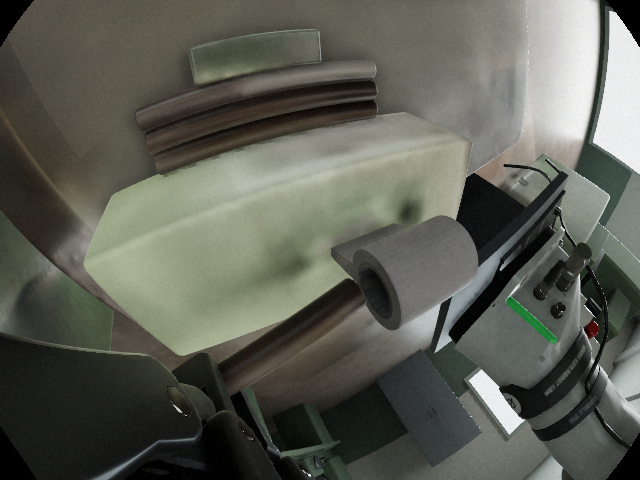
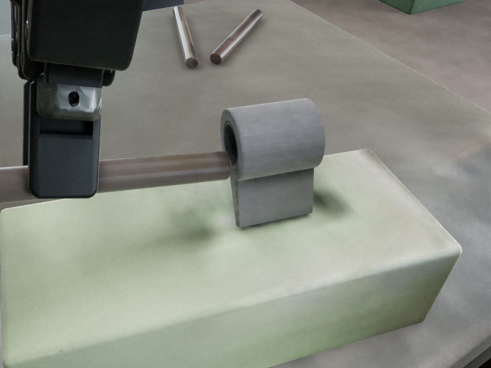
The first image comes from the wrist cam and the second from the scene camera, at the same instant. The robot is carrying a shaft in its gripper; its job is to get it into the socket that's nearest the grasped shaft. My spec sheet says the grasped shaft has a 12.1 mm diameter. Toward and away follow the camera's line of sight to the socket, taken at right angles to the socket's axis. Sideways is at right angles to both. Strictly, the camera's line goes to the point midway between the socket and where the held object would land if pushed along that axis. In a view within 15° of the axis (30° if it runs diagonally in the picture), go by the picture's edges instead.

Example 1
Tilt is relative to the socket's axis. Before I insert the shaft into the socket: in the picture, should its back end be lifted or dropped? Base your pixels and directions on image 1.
Lifted
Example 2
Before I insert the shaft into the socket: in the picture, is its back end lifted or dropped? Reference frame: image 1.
Dropped
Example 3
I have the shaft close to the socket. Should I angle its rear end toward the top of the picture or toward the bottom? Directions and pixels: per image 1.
Top
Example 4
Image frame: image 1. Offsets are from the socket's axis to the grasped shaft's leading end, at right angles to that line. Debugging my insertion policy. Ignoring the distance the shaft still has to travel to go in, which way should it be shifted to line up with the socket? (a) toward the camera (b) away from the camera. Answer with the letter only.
a
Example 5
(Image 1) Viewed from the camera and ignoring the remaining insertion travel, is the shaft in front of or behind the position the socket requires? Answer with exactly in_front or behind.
behind
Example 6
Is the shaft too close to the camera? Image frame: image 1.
No.
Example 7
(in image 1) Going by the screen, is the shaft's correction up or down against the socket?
The correction is down on the screen.
